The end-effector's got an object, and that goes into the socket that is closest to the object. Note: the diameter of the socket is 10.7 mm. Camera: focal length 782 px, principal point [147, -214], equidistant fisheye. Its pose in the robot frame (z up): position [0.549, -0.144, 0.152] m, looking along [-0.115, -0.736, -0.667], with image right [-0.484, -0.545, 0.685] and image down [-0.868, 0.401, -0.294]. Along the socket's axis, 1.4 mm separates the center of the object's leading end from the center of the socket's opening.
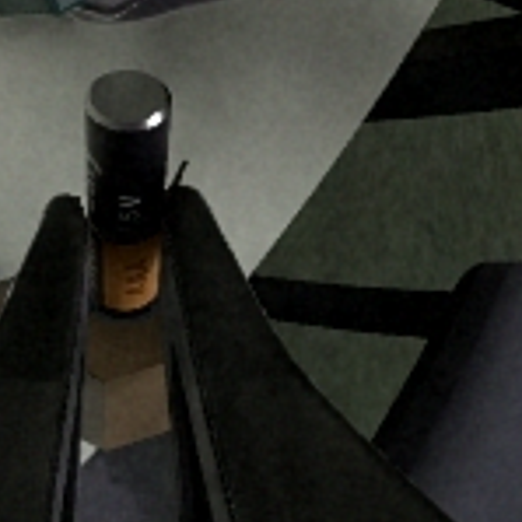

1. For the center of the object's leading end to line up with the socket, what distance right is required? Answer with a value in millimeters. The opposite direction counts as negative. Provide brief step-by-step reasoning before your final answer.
Leading end at [123, 294], socket at [124, 290]
Gap along the axis ≈ 1.4 mm
Pushed straight in, it lands at [123, 298]
Its miss has a component of 0.2 px left
Scale that way ≈ 6.59 px/mm
Offset = 0.2 / 6.59 = 0.0 mm
Answer: 0.0

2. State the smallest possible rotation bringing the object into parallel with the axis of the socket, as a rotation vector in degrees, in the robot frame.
[0, 0, 0]

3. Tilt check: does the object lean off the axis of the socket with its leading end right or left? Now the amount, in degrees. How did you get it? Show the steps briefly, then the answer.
Leading end at [123, 294]
30 mm back along its center line: [126, 174]
If it were straight, that would be at [128, 173]
The difference has a component of 2.4 px left
At about 8.03 px/mm, that's 2.4 / 8.03 = 0.3 mm
Its rear end leans asin(0.3 / 30) = 1° that way, so its leading end points right
Answer: 1° right

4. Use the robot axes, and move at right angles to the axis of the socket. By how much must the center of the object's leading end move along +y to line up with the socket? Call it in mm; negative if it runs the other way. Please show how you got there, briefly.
Move right ≈ 0.0 mm, along [-0.52, -0.53, 0.67]
Move to the far side ≈ 1.6 mm, along [0.20, -0.84, -0.50]
y: 0.0 × -0.53 + 1.6 × -0.84 = -1.3 mm
Answer: -1.3

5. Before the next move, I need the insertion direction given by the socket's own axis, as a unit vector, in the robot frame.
[-0.83, 0.13, -0.54]
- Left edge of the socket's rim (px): [88, 288]
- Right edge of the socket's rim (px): [159, 291]
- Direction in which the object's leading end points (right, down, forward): [-0.03, 0.93, 0.37]
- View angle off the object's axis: 31°
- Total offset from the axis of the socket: 1.6 mm
